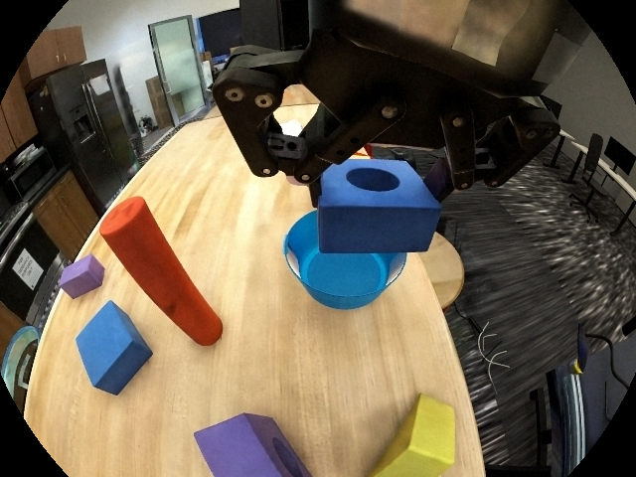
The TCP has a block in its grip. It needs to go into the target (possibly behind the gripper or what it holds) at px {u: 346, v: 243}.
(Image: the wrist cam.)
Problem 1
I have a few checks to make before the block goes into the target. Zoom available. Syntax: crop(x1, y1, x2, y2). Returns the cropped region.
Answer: crop(230, 170, 470, 410)
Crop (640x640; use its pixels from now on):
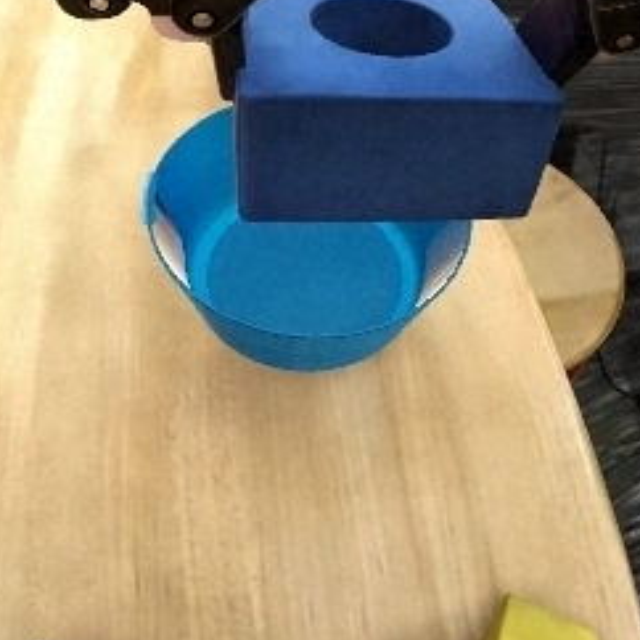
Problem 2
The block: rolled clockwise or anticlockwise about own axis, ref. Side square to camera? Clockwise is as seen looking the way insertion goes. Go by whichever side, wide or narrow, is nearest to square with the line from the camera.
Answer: Anticlockwise
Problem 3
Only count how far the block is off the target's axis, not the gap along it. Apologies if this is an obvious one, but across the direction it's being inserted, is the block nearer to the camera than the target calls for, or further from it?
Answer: nearer
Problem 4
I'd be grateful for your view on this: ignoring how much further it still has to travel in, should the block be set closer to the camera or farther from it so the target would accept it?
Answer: farther
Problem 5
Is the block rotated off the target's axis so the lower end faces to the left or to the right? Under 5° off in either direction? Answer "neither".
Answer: neither
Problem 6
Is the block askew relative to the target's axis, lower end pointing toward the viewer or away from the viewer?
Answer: Toward
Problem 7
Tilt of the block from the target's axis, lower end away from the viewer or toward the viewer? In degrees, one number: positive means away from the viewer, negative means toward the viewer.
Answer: -7
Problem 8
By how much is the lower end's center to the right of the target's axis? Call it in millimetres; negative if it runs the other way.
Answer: 15.2
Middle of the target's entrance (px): [311, 195]
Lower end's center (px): [365, 135]
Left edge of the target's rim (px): [156, 178]
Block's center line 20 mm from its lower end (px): [372, 76]
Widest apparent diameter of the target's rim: 316 px
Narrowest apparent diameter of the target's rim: 235 px
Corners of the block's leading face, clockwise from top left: [234, 71], [453, 74], [530, 223], [231, 227]
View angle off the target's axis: 43°
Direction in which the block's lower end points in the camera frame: [0.01, 0.78, 0.63]
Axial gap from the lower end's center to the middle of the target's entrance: 45.8 mm
